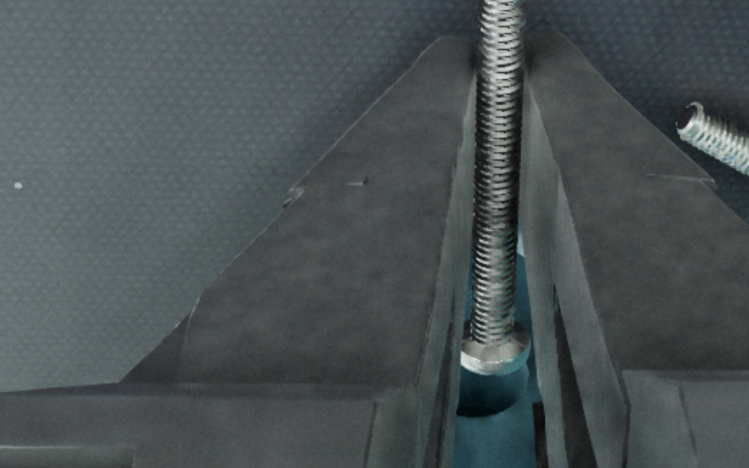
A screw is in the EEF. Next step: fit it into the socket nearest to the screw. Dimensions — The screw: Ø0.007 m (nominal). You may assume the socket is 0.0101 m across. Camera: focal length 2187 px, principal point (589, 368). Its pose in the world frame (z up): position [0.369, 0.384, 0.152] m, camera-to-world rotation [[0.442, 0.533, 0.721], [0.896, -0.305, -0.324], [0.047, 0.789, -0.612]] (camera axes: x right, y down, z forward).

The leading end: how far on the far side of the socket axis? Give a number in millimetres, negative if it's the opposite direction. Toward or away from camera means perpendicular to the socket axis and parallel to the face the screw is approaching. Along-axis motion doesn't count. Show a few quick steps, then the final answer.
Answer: Leading end at (491, 361), socket at (474, 373)
Gap along the axis ≈ 2.4 mm
Pushed straight in, it lands at (490, 376)
Its miss has a component of 2.8 px toward the camera
Scale that way ≈ 8.58 px/mm
Offset = 2.8 / 8.58 = 0.3 mm
=> -0.3

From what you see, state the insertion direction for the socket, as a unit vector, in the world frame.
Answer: [0.87, -0.49, 0.00]

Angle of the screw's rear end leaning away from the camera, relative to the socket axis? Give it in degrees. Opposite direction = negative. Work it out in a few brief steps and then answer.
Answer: If it were straight, the screw would be seen about 38° from end-on
It's seen about 51° from end-on
Its rear end leans 51 - 38 = 13° away from the camera, so its leading end points toward the camera
=> 13

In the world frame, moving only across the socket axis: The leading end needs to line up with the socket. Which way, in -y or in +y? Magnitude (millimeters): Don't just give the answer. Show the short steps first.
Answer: Move right ≈ -1.5 mm, along [0.49, 0.87, 0.04]
Move away from the camera ≈ 0.3 mm, along [0.02, 0.03, -1.00]
y: -1.5 × 0.87 + 0.3 × 0.03 = -1.3 mm
=> -y, 1.3 mm

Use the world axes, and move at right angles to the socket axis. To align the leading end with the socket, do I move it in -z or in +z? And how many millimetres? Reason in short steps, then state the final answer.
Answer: Move right ≈ -1.5 mm, along [0.49, 0.87, 0.04]
Move away from the camera ≈ 0.3 mm, along [0.02, 0.03, -1.00]
z: -1.5 × 0.04 + 0.3 × -1.0 = -0.4 mm
=> -z, 0.4 mm

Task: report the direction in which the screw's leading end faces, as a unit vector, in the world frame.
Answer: [0.84, -0.49, 0.23]
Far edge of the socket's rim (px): (475, 331)
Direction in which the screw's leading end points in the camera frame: [-0.05, 0.78, 0.63]
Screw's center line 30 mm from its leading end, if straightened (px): (497, 130)
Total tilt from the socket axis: 13 degrees
